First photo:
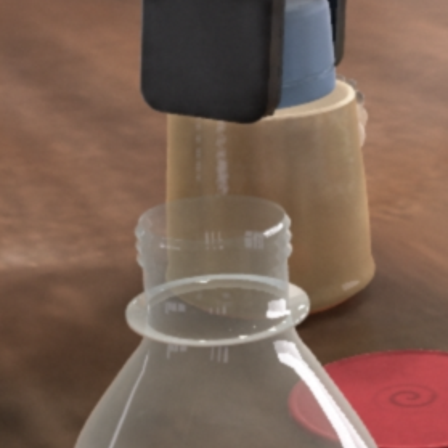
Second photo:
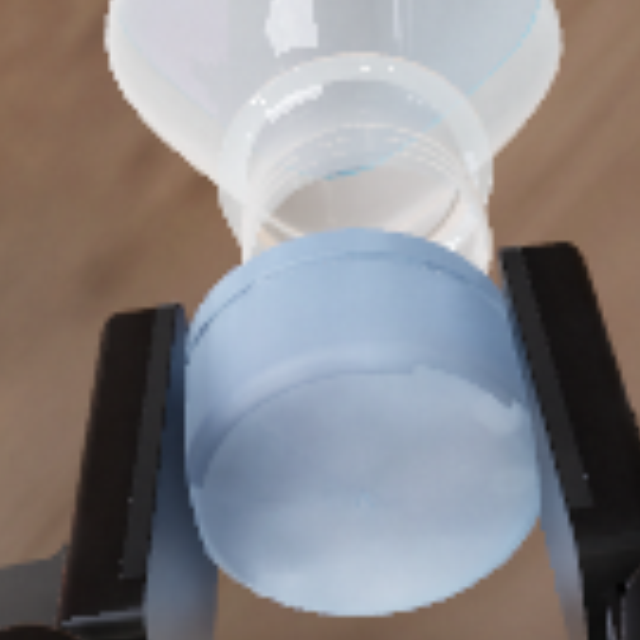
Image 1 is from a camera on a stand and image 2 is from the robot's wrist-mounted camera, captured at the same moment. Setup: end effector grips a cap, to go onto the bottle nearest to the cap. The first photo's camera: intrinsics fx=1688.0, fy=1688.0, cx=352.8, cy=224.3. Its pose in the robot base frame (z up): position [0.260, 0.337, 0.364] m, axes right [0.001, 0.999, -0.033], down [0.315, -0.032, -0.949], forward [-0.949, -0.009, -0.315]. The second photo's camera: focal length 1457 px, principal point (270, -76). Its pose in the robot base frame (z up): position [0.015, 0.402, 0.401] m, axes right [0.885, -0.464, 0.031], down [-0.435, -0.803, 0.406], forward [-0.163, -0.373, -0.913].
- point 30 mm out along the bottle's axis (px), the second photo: (399, 473)
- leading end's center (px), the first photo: (245, 93)
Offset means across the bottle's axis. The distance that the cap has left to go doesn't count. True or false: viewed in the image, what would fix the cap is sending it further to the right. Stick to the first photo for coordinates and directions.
False
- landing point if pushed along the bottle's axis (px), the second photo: (334, 218)
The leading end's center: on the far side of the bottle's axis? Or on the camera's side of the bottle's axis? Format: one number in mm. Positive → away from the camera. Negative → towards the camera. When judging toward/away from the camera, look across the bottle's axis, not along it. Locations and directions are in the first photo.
0
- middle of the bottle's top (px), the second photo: (367, 262)
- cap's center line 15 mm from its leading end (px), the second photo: (365, 490)
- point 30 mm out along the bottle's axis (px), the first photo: (201, 49)
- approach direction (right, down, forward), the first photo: [0.03, 0.95, 0.31]
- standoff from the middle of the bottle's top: 22 mm
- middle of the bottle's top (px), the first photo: (212, 219)
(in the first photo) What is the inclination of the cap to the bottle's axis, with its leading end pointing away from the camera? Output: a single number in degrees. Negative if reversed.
-1
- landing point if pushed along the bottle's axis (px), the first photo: (251, 217)
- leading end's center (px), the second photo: (351, 360)
